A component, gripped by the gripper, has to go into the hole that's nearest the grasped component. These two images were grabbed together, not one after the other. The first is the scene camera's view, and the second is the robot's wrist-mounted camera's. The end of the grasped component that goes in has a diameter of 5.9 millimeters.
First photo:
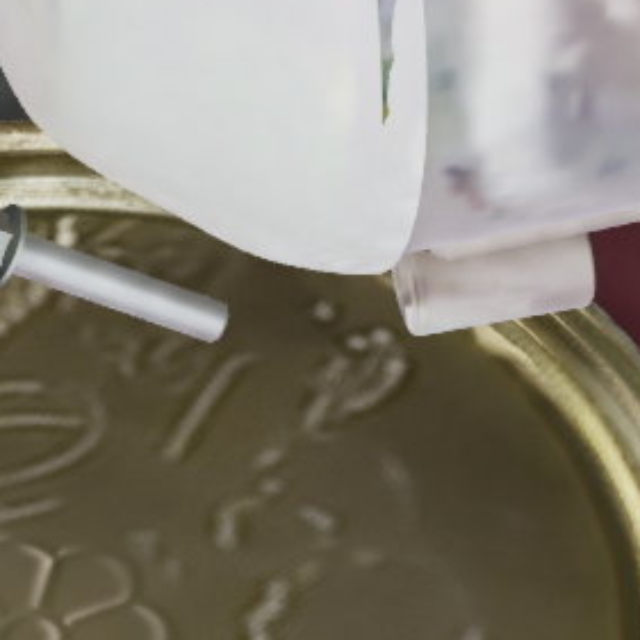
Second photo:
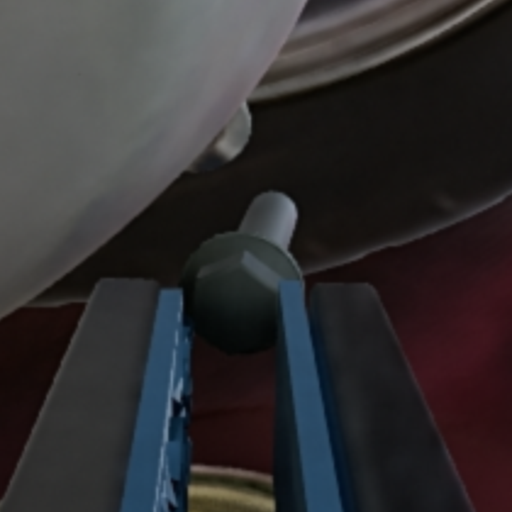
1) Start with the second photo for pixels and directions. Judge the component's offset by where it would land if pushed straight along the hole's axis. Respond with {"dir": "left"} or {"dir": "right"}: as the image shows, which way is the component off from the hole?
{"dir": "right"}

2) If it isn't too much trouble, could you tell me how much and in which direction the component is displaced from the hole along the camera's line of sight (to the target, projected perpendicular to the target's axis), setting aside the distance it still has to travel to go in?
6.7 mm toward the camera

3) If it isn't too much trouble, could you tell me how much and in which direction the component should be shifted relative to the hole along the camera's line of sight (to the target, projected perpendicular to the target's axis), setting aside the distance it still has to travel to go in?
6.7 mm away from the camera

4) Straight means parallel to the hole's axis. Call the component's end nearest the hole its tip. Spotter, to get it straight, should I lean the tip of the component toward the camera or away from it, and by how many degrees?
Toward the camera, 32°

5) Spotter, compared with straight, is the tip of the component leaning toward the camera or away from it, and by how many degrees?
Away from the camera, 32°

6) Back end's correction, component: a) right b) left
a

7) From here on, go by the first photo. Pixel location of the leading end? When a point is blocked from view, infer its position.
(219, 323)

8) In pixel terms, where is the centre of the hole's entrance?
(404, 284)

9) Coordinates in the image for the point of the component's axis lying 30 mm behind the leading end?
(31, 257)

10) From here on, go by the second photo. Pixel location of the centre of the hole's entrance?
(201, 133)

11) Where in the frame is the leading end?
(273, 213)

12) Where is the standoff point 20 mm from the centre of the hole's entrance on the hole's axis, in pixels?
(227, 221)

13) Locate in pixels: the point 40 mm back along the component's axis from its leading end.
(234, 311)

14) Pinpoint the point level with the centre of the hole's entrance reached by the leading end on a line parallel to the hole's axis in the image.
(228, 85)

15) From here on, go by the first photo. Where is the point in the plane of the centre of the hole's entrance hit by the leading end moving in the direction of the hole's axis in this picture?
(417, 285)

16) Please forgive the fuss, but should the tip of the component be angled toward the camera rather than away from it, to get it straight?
Yes

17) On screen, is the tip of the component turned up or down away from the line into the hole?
down

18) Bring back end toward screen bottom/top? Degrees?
Toward screen bottom, 27°
